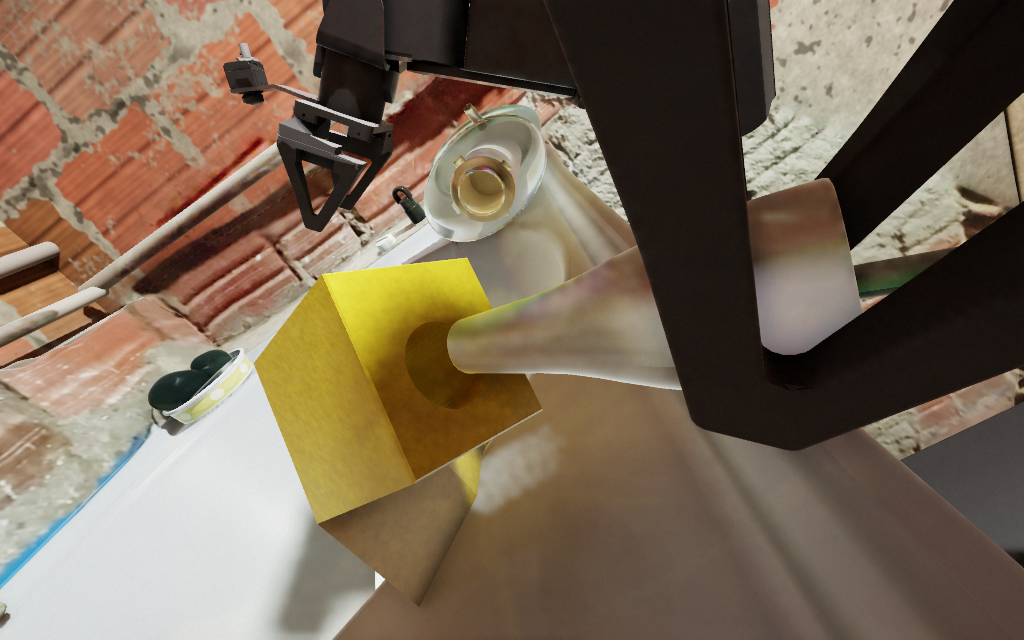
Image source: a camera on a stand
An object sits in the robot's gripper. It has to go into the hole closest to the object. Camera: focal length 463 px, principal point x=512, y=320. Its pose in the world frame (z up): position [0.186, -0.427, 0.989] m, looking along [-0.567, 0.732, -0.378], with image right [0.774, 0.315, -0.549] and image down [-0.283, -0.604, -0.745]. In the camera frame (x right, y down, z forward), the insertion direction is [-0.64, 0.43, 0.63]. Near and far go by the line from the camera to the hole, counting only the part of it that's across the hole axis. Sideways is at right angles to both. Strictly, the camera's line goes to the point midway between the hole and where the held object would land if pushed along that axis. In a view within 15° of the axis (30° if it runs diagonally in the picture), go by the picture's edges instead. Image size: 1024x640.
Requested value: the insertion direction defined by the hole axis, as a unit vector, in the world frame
[-0.98, 0.00, -0.21]
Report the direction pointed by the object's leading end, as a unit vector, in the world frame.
[-0.99, 0.06, 0.12]
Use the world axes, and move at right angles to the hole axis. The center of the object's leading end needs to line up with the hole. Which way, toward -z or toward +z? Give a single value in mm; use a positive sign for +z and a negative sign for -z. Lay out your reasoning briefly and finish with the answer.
Move toward the bottom of the picture ≈ 0.9 mm, along [0.20, -0.32, -0.93]
Move further from the camera ≈ -3.1 mm, along [0.07, 0.95, -0.31]
z: 0.9 × -0.93 + -3.1 × -0.31 = 0.1 mm
Final answer: 0.1
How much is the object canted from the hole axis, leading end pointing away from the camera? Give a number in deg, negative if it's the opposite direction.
-3
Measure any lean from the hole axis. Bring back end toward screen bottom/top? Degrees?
Toward screen top, 19°
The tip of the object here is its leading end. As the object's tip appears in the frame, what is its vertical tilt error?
Tip tilted up
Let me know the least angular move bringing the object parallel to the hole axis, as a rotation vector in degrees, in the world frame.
[-1, -19, 3]
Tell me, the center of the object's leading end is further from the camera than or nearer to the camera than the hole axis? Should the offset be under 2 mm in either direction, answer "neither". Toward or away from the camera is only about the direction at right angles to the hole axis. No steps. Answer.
Further
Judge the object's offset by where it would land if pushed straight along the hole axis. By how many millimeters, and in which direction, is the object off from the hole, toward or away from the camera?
3.1 mm away from the camera
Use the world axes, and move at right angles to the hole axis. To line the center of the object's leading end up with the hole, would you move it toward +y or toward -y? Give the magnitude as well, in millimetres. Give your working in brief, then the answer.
Move toward the bottom of the picture ≈ 0.9 mm, along [0.20, -0.32, -0.93]
Move further from the camera ≈ -3.1 mm, along [0.07, 0.95, -0.31]
y: 0.9 × -0.32 + -3.1 × 0.95 = -3.2 mm
Final answer: -y, 3.2 mm
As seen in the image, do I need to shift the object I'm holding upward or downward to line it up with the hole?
downward
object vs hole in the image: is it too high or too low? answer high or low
high
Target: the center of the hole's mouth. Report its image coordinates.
x=447, y=363
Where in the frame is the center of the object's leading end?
x=464, y=346
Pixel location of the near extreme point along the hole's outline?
x=415, y=385
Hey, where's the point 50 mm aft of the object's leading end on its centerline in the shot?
x=701, y=307
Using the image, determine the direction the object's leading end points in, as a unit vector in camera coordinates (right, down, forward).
[-0.82, 0.16, 0.56]
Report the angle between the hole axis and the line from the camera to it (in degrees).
41°
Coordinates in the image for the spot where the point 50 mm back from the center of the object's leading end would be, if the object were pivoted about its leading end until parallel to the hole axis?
x=654, y=215
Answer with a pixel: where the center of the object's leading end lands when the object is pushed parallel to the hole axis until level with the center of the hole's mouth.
x=453, y=354
